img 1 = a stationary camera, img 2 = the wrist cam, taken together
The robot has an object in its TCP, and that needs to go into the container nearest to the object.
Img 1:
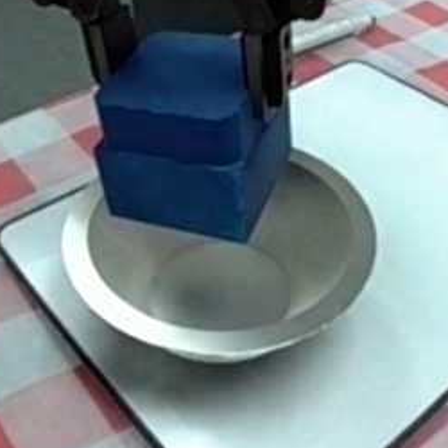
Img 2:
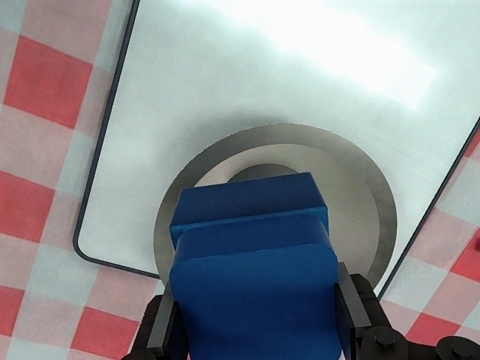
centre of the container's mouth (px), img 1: [220, 225]
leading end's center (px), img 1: [204, 183]
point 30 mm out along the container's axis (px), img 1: [220, 171]
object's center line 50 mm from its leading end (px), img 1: [189, 88]
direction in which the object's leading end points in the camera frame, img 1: [0.17, 0.80, 0.58]
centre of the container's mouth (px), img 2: [278, 245]
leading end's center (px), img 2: [253, 235]
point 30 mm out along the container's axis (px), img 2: [289, 276]
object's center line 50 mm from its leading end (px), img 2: [258, 302]
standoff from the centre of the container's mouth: 9.1 mm
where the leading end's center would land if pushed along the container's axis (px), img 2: [251, 227]
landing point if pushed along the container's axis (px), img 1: [204, 199]
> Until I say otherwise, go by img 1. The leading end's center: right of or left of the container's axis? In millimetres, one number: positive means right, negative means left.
-6.9
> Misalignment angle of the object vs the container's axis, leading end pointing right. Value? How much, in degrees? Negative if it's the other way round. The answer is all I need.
5.7
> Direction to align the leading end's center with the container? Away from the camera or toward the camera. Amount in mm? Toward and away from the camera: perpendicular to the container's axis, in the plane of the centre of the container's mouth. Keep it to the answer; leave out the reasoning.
toward, 18.0 mm
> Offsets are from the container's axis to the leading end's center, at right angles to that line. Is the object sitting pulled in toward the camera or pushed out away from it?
Pushed out away from the camera, 18.0 mm.
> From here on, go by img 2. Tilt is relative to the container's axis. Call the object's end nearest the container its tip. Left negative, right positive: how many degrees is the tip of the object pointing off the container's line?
5.5°
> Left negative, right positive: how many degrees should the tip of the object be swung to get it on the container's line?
-5.5°
